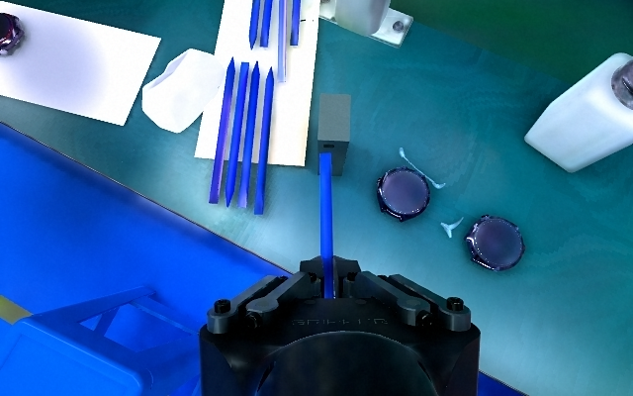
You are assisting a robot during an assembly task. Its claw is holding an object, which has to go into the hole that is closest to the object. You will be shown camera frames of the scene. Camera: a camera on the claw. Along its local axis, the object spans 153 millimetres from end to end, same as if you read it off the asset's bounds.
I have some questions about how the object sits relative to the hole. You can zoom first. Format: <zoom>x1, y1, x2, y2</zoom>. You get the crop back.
<zoom>270, 110, 370, 210</zoom>
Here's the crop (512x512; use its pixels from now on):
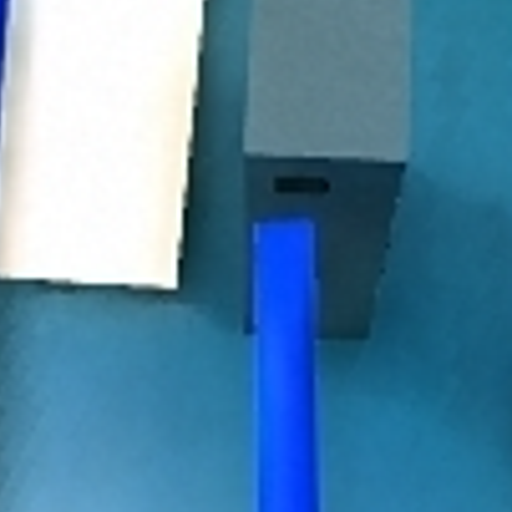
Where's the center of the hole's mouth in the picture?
[298, 185]
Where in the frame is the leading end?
[284, 222]
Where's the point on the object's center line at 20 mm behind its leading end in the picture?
[286, 353]
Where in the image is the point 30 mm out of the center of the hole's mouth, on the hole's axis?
[289, 381]
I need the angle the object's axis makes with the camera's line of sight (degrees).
63°
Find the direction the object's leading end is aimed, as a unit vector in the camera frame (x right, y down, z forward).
[0.00, -0.94, 0.33]
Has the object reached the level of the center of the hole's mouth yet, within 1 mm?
No
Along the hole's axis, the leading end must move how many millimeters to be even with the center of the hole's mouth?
8.4 mm
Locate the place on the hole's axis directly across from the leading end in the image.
[296, 239]
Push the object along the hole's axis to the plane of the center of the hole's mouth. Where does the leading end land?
[286, 167]
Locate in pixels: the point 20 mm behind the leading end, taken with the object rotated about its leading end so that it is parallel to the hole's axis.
[278, 356]
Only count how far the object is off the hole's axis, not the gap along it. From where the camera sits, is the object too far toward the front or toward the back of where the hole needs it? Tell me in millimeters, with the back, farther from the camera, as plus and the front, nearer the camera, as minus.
-6.2 mm
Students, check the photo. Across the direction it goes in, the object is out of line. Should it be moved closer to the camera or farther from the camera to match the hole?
Farther
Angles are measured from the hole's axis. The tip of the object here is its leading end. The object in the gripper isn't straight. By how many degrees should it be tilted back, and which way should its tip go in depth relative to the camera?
5°, tip toward the camera
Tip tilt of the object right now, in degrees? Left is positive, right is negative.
+3°
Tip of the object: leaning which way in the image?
Left
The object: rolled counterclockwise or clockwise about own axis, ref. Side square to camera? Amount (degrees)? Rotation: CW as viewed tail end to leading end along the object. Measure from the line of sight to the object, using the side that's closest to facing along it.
Can't tell exactly from this view: somewhere between 29° clockwise and 12° counterclockwise. A closer look or another angle would help.
